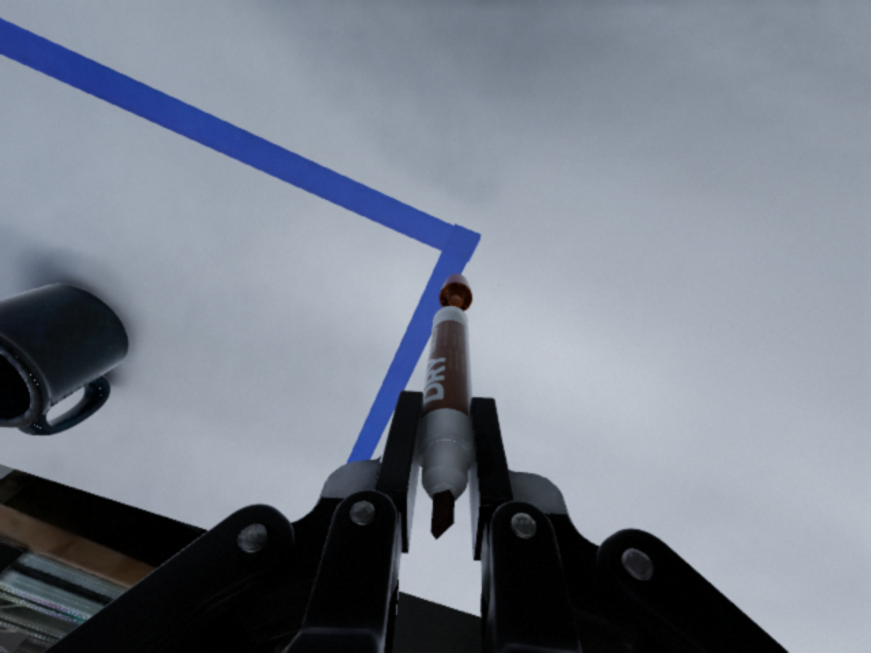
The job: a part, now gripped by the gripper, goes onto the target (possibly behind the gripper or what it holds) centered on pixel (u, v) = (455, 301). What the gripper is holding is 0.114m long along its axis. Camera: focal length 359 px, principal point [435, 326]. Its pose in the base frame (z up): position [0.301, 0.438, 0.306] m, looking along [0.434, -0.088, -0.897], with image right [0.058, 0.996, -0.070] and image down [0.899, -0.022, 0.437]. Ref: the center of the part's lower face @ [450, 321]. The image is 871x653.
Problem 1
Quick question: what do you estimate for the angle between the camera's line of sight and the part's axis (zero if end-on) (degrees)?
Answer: 24
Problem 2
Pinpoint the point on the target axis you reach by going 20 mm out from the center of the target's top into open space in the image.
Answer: [454, 316]
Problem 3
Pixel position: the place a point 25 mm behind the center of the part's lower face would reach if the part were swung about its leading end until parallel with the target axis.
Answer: [448, 345]
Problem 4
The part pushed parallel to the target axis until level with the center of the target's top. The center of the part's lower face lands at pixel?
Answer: [451, 307]
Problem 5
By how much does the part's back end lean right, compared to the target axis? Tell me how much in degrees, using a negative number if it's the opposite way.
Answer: +1
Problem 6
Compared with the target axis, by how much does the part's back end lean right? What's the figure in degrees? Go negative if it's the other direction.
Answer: +1
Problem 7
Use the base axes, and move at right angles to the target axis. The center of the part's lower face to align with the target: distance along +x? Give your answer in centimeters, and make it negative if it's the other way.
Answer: -0.31
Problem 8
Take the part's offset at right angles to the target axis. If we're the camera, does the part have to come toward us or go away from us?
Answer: toward us
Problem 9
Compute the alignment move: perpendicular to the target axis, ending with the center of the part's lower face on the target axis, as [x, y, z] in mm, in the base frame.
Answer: [-3.1, 2.2, 0.0]
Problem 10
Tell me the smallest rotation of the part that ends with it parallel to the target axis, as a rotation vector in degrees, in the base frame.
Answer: [1, 1, 0]
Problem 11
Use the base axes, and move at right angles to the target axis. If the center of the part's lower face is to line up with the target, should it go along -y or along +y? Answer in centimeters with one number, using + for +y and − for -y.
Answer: +0.22
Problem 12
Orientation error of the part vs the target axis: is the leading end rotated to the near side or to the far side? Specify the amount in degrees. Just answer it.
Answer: 1° to the far side
